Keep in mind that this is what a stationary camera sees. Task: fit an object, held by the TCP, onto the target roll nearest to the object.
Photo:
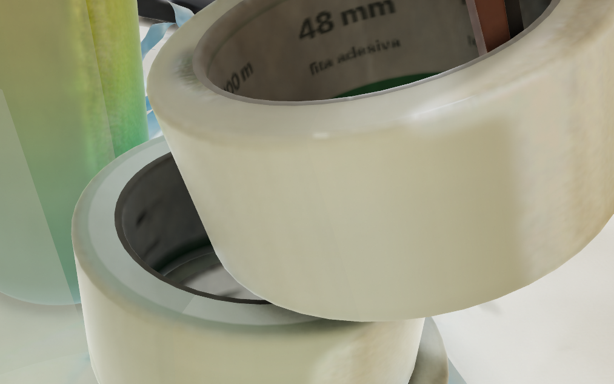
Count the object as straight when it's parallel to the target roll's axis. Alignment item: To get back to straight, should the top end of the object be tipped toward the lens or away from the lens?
The top end should be tipped 3° away from the lens.
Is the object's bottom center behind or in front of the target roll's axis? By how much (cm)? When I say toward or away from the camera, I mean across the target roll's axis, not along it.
0.62 cm in front
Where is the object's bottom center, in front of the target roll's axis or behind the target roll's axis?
In front
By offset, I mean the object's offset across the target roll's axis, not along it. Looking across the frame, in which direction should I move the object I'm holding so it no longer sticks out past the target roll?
To the left.
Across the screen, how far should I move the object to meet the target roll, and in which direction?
38.6 mm to the left
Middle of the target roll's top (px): (260, 206)
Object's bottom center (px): (404, 172)
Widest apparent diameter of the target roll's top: 371 px
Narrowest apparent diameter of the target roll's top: 217 px
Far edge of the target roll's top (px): (281, 121)
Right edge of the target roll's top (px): (442, 225)
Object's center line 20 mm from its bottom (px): (390, 107)
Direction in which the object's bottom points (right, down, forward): [0.26, 0.79, 0.56]
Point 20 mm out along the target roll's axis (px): (262, 146)
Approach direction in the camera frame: [-0.06, 0.83, 0.55]
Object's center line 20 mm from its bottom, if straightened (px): (416, 104)
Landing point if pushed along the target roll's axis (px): (394, 233)
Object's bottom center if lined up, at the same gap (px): (262, 145)
